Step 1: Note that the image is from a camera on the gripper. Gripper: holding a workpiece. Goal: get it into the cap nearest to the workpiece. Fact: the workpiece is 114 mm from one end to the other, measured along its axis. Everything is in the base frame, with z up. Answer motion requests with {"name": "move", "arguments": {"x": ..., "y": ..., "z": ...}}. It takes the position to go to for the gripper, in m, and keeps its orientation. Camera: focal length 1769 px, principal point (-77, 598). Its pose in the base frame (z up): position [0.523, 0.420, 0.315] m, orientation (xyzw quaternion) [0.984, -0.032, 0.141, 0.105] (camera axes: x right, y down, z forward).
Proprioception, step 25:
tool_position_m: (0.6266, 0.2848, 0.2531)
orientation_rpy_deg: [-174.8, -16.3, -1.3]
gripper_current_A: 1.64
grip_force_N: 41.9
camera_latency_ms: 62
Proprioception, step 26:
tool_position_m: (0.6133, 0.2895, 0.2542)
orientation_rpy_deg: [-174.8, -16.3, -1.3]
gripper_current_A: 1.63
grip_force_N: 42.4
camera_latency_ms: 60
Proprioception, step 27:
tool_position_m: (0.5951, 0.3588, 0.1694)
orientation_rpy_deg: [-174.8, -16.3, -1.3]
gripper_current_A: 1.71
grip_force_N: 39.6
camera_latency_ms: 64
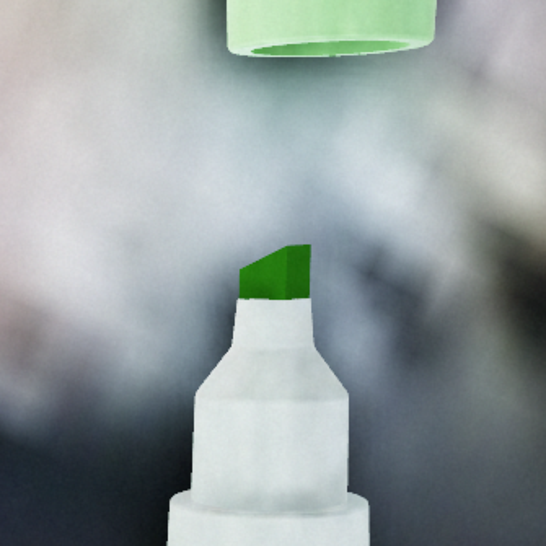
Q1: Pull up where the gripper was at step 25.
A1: (0.6266, 0.2848, 0.2531)
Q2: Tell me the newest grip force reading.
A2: 39.6 N
